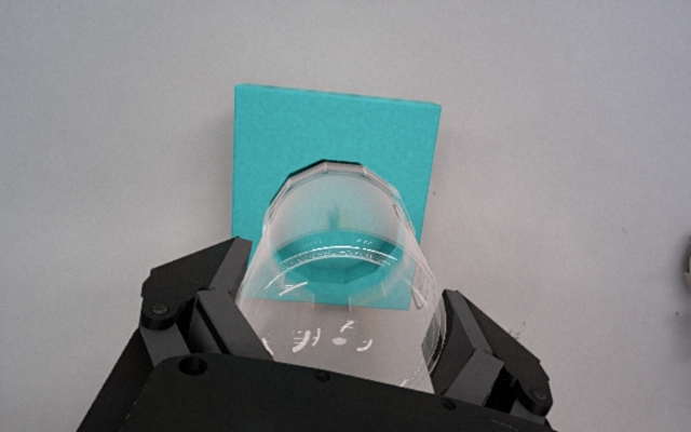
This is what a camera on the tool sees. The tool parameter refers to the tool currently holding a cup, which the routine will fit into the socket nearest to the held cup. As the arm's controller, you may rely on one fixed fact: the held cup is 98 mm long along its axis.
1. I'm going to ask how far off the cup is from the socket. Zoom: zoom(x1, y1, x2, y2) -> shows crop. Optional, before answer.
zoom(200, 110, 490, 400)
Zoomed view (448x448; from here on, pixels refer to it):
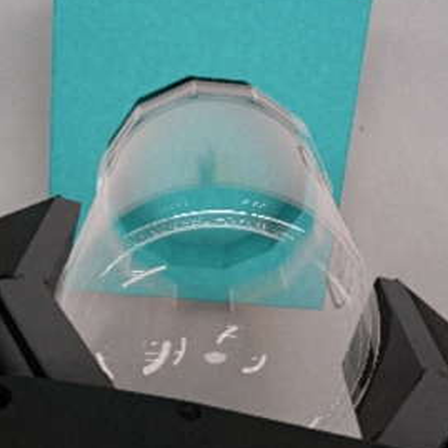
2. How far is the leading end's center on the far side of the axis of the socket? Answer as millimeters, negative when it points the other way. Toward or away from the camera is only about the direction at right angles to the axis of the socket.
-3.4
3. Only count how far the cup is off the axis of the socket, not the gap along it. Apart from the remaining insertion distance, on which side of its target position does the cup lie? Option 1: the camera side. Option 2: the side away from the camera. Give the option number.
1
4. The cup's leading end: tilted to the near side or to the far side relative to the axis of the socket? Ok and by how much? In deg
0 degrees
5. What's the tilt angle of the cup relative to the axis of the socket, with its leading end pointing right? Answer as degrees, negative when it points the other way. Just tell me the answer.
0
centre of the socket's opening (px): (207, 177)
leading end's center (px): (213, 190)
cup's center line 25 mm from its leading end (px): (213, 218)
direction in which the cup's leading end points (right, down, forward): [-0.02, -0.31, 0.95]
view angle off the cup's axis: 20 degrees
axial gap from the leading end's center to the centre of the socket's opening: 23.3 mm
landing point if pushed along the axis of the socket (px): (213, 168)
